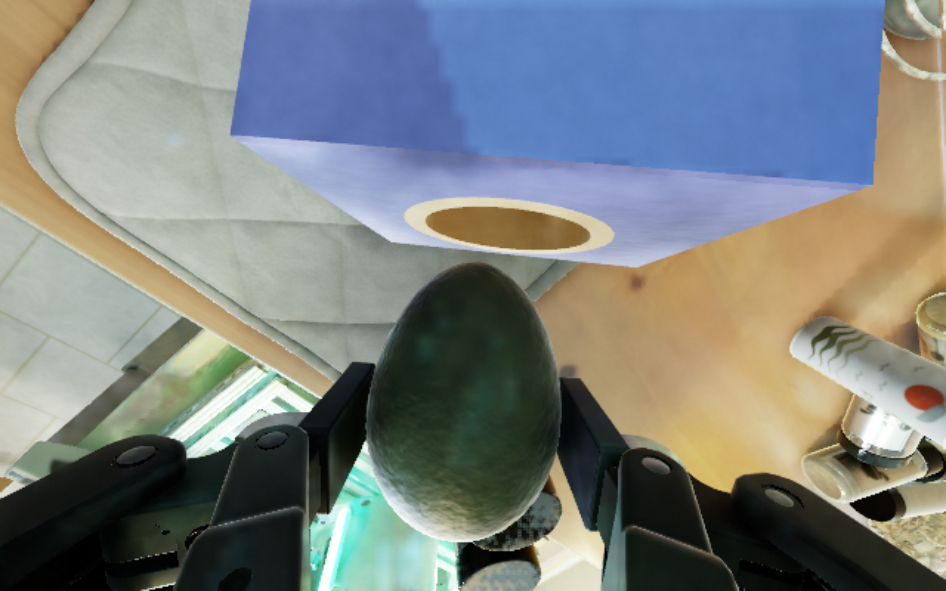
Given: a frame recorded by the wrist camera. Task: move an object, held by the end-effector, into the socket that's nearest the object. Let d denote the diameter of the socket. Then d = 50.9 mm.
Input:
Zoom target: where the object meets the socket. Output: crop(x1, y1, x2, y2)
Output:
crop(190, 91, 690, 591)
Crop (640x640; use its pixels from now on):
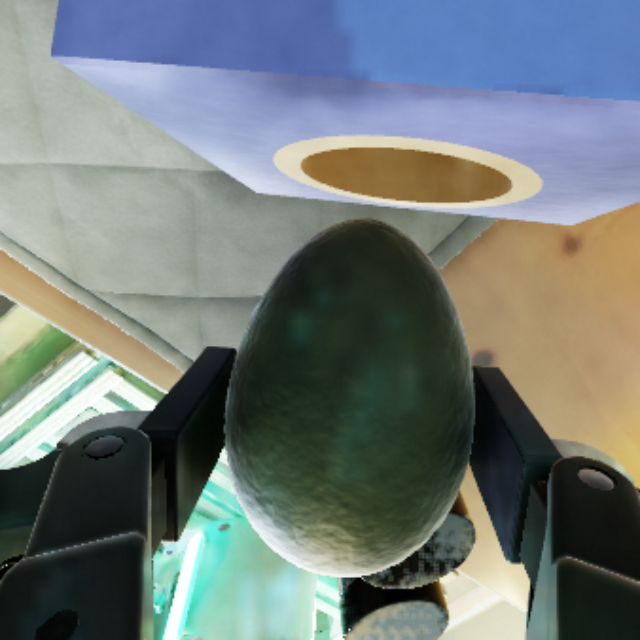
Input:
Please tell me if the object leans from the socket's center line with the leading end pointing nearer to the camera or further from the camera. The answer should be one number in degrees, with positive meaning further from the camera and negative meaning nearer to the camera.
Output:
-1
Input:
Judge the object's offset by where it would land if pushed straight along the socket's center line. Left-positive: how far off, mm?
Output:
7 mm
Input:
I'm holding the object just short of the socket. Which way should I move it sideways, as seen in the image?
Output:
Right.
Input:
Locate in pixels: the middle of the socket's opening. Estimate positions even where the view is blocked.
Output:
(403, 181)
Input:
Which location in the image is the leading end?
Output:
(369, 218)
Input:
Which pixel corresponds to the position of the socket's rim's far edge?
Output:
(398, 200)
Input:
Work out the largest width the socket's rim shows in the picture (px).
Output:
212 px
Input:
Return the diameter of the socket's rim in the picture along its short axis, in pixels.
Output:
52 px
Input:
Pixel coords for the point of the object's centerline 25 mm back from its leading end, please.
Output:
(359, 317)
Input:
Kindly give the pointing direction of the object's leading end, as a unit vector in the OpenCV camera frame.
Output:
[0.10, -0.99, 0.04]
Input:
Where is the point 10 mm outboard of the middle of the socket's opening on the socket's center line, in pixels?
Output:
(399, 221)
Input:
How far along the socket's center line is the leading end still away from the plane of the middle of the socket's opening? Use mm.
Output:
10 mm
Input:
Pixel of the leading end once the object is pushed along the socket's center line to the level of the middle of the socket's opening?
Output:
(373, 179)
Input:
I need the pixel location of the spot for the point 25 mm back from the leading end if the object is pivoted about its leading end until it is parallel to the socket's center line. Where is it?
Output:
(357, 317)
